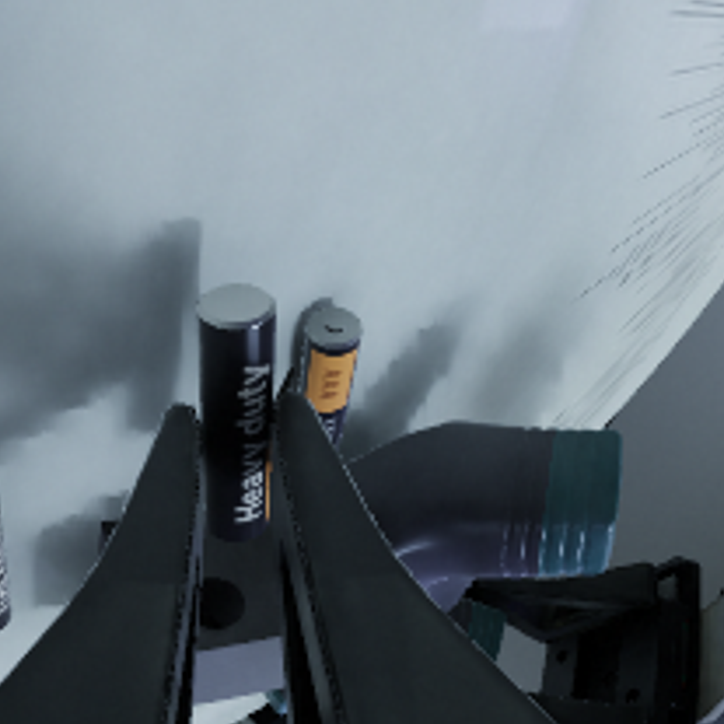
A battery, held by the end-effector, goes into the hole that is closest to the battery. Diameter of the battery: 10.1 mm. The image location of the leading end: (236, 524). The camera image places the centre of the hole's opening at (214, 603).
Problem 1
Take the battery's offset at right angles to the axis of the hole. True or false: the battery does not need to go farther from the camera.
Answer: True

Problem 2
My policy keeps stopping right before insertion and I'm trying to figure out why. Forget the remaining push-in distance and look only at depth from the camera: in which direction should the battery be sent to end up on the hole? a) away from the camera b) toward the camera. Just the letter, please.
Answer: b

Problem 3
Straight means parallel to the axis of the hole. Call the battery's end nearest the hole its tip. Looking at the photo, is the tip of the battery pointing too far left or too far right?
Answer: It's pointing too far right.

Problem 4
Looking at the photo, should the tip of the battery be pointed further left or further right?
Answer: It should be pointed further left.

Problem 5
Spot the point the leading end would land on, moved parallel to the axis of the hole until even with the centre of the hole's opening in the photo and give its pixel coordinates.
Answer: (216, 578)

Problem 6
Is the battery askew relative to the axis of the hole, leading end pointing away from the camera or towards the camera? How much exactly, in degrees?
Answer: Towards, 3.9°

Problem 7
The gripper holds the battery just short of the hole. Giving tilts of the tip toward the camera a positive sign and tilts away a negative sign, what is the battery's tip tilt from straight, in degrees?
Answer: +3.9°

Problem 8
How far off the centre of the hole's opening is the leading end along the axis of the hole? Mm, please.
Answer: 19 mm

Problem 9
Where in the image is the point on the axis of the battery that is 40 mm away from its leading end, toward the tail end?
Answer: (236, 329)
